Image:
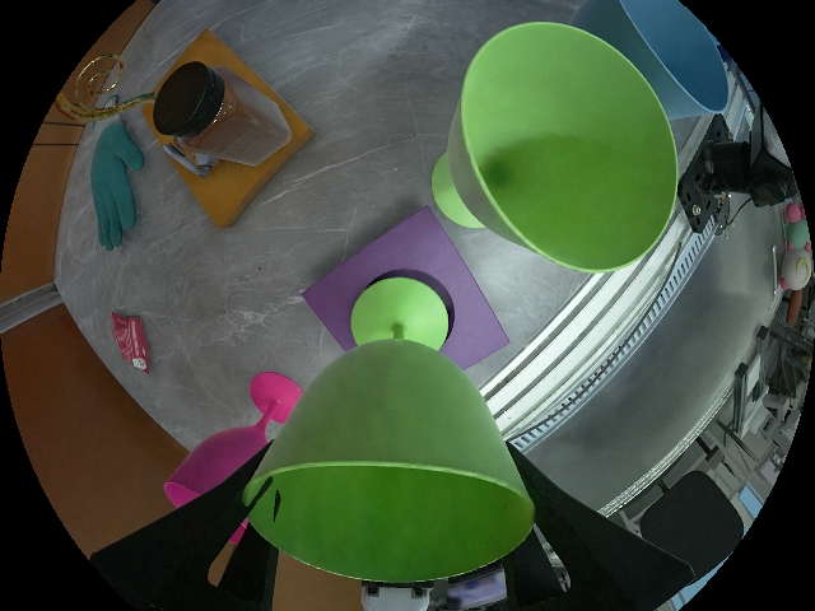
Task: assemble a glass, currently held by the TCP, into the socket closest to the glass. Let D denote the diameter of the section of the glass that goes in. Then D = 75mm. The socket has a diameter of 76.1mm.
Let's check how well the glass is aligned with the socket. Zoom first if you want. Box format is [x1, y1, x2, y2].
[200, 141, 670, 611]
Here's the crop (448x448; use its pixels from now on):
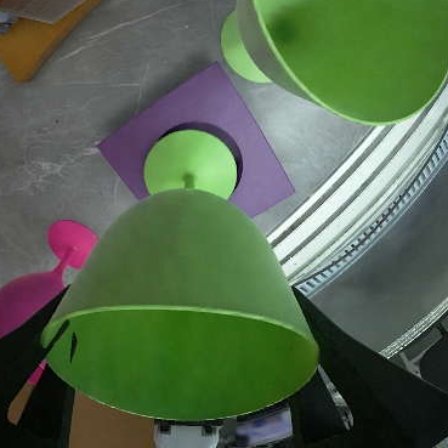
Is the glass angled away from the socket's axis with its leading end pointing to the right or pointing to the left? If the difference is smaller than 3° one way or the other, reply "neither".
neither
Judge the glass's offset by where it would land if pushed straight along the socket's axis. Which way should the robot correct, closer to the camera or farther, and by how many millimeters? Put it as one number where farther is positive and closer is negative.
-5.4 mm
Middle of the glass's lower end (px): (190, 175)
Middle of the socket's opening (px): (195, 168)
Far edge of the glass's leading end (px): (187, 215)
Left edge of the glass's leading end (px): (144, 171)
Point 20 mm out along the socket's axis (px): (195, 177)
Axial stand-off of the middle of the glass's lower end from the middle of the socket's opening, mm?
Unclear at this size: about 0 to 17 mm. A closer look would help.
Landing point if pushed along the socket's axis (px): (190, 174)
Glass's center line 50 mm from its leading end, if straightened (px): (187, 204)
